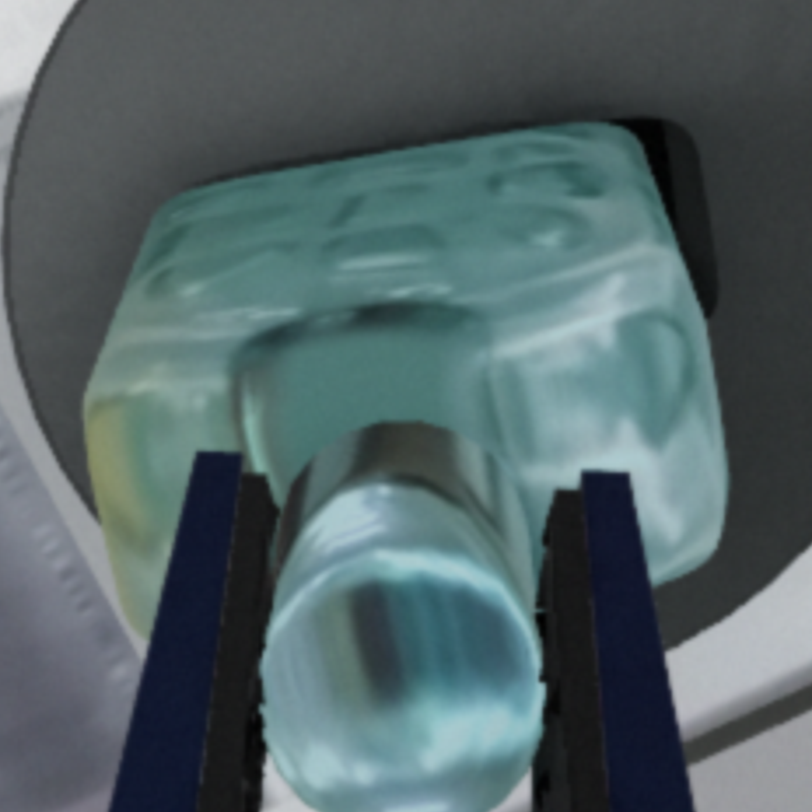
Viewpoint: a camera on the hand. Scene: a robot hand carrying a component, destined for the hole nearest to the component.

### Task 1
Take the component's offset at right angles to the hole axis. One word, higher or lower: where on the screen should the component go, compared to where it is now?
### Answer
lower
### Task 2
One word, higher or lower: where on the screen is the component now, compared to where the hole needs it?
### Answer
higher
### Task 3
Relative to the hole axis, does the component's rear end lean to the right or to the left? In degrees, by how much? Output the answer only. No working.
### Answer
Left, 1°
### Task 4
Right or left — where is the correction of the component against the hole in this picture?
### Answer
Right
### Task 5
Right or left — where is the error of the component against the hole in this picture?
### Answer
Left
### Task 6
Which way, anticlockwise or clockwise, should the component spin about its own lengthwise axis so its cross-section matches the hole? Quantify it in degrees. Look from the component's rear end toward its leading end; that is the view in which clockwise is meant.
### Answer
0°
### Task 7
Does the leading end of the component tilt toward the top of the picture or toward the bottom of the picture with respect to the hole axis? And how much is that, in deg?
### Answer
Up, 5°
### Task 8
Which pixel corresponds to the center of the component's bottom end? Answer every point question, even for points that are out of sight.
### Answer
[407, 258]
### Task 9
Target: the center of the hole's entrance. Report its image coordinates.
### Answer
[461, 260]
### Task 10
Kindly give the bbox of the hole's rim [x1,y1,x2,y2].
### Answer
[196, 104, 727, 411]
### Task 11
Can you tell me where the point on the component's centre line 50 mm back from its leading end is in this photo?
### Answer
[405, 416]
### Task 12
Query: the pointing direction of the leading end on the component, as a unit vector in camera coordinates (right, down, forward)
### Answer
[0.05, -0.25, 0.97]
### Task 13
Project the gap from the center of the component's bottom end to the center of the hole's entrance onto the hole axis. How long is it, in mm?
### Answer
Can't tell exactly when looking along the axis: roughly 0 to 24 mm. A side view would settle it.
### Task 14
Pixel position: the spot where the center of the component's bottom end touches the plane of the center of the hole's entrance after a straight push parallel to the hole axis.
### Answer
[407, 252]
